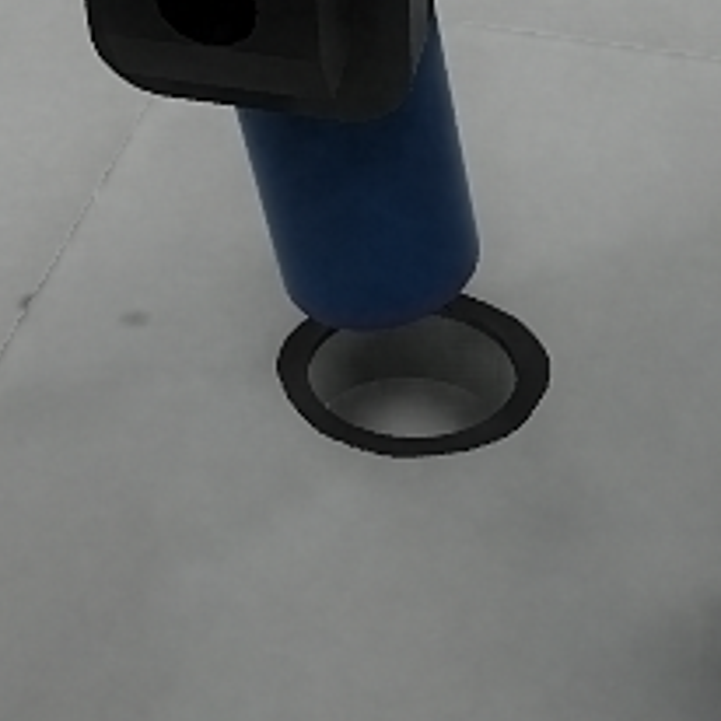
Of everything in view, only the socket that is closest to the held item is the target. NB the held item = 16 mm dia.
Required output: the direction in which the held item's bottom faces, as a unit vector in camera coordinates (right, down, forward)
[0.16, 0.70, 0.70]
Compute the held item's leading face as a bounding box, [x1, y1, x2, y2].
[283, 192, 480, 335]
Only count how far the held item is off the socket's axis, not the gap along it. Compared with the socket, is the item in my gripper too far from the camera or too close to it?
It's too far from the camera.
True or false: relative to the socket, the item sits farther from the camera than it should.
True
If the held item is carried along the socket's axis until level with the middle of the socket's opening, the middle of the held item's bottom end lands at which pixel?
[378, 357]
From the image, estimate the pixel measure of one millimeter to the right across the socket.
12.3
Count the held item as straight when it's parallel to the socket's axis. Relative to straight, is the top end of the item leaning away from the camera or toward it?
It leans 8.2 degrees toward the camera.
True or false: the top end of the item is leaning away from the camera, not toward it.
False
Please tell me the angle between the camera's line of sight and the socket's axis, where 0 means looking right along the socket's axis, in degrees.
50.8°
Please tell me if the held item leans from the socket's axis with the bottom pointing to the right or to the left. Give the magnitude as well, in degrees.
Right, 10.2°
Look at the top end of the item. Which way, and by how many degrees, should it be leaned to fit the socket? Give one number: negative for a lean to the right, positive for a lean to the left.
-10.2°
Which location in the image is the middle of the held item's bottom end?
[381, 262]
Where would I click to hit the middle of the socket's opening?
[412, 368]
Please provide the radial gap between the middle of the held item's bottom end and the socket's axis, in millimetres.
3.0 mm
